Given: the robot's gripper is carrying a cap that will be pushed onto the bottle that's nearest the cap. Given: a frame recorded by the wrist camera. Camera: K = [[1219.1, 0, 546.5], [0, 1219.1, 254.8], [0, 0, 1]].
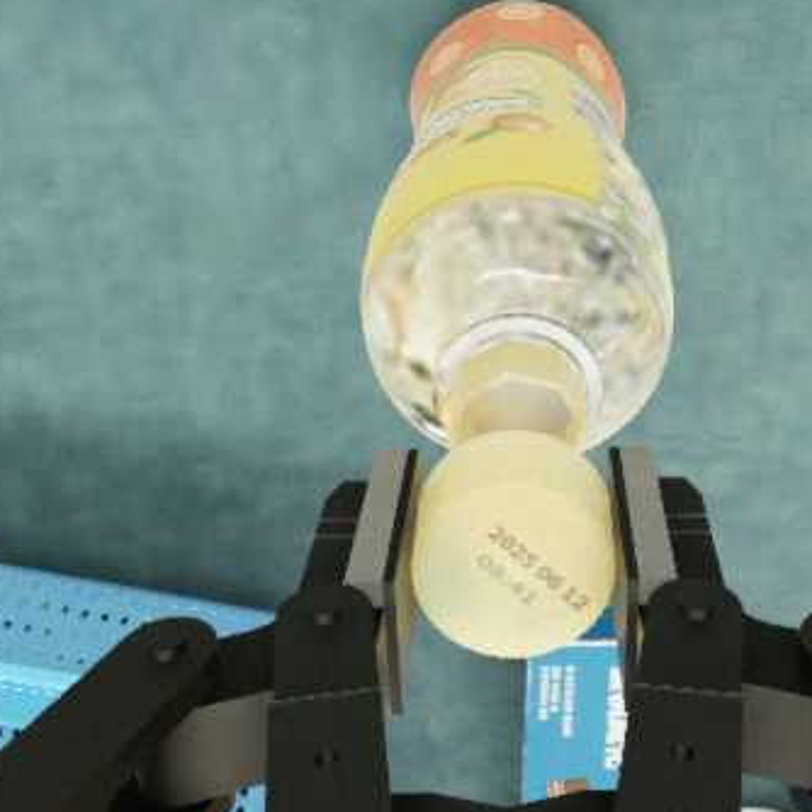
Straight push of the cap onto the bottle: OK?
Not yet. Swing the cap's tail end 5° away from the camera, pivoting on its leading end. Then guide it straight on.
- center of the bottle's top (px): (517, 435)
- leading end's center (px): (514, 516)
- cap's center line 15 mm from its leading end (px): (513, 570)
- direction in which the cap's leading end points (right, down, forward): [-0.01, -0.33, 0.94]
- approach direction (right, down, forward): [-0.02, -0.40, 0.92]
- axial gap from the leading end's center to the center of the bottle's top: 23.5 mm
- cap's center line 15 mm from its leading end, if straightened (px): (514, 577)
